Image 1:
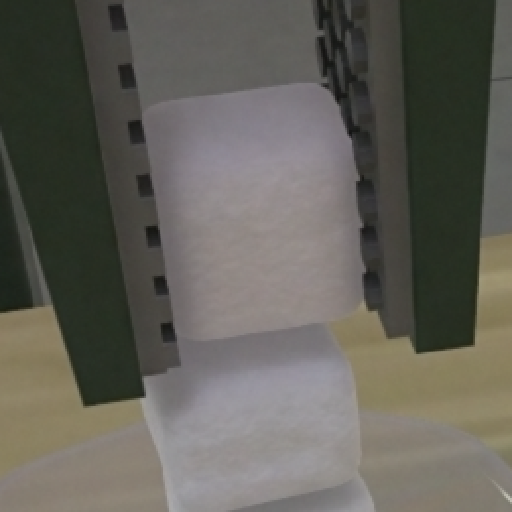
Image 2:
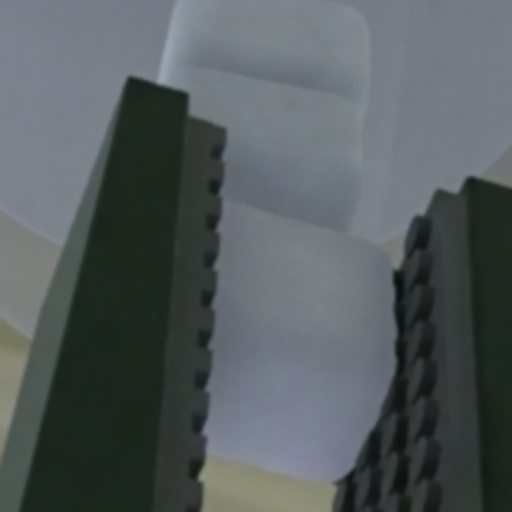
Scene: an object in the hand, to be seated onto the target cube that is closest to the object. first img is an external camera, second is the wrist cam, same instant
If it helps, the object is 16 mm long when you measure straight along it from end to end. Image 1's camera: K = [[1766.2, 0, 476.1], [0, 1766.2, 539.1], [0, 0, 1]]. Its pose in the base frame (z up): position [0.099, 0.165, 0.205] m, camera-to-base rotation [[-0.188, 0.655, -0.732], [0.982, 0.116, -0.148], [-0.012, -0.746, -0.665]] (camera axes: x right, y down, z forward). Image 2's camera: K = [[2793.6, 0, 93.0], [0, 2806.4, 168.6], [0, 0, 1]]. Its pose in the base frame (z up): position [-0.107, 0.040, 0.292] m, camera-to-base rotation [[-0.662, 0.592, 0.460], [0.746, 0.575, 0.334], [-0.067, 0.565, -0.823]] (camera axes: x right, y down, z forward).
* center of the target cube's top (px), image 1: (238,334)
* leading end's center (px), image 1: (262,299)
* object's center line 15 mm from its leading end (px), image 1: (243,134)
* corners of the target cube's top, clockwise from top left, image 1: (130,303), (302,269), (352,367), (168,406)
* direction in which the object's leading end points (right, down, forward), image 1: [0.01, 0.74, 0.67]
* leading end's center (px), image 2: (272,271)
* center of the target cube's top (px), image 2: (241,248)
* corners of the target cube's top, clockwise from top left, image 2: (165,147), (362,187), (313,344), (124,306)
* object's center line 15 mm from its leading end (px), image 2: (267,400)
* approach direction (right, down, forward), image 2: [0.07, -0.56, 0.82]
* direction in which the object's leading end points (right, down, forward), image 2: [0.07, -0.57, 0.82]
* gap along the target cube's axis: 2.7 mm
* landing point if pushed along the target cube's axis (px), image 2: (273,250)
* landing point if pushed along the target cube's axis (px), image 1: (265,326)

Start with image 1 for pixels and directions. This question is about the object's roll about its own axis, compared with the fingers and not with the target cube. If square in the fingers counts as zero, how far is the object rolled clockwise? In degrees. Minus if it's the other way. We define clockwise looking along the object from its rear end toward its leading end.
-1

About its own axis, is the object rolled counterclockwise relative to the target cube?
no

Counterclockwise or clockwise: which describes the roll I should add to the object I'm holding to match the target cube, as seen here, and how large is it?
Counterclockwise, 5°.

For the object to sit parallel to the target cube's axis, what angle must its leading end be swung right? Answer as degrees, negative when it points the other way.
0

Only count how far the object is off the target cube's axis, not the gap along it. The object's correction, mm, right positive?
-2.2 mm

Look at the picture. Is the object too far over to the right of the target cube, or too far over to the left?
right

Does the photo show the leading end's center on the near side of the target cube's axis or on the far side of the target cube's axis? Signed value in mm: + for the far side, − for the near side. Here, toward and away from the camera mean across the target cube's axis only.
0.8

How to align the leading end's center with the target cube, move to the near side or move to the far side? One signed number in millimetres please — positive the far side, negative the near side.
-0.8

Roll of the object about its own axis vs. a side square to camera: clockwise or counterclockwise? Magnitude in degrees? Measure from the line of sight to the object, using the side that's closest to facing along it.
counterclockwise, 6 deg

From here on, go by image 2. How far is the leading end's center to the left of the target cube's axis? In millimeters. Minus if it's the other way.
-2.4

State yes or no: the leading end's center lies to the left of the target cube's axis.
no

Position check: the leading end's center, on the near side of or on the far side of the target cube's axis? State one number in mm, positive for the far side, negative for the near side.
0.1
